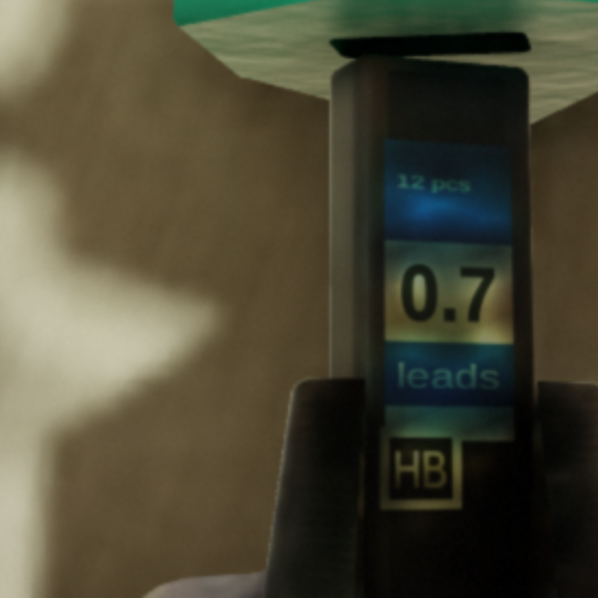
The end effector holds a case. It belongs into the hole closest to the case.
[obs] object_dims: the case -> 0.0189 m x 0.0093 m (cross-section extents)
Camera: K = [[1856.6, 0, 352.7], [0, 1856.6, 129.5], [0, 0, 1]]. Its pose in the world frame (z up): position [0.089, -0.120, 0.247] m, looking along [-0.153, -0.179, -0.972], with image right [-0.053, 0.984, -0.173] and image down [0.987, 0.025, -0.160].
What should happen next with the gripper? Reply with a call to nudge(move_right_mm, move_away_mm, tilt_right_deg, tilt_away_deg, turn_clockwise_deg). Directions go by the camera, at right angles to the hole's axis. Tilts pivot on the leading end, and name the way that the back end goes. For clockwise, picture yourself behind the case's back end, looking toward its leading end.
nudge(0.2, 0.1, 0, 1, -31)

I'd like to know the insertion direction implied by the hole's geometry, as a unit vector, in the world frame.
[-1.00, -0.06, 0.00]

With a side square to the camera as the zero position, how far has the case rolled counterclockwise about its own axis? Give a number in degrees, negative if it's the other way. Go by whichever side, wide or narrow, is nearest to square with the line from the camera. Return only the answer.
-23

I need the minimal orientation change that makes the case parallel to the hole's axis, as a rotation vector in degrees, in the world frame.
[0, 1, 0]

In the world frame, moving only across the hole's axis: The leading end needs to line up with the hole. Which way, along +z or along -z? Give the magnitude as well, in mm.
-z, 0.1 mm

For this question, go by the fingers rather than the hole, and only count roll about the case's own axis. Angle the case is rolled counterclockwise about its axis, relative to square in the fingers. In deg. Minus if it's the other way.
-23

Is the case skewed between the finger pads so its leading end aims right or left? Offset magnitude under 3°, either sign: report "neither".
neither

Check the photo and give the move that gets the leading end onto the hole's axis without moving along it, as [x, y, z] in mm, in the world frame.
[0.0, 0.2, -0.1]
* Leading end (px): (429, 67)
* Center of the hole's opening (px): (431, 45)
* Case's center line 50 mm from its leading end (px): (433, 576)
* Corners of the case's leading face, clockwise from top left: (325, 69), (359, 50), (534, 65), (494, 82)
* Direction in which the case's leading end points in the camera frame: [0.00, -0.98, 0.18]
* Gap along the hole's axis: 2.2 mm
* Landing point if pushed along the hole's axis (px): (429, 45)
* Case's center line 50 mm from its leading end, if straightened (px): (434, 575)
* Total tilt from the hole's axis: 1°
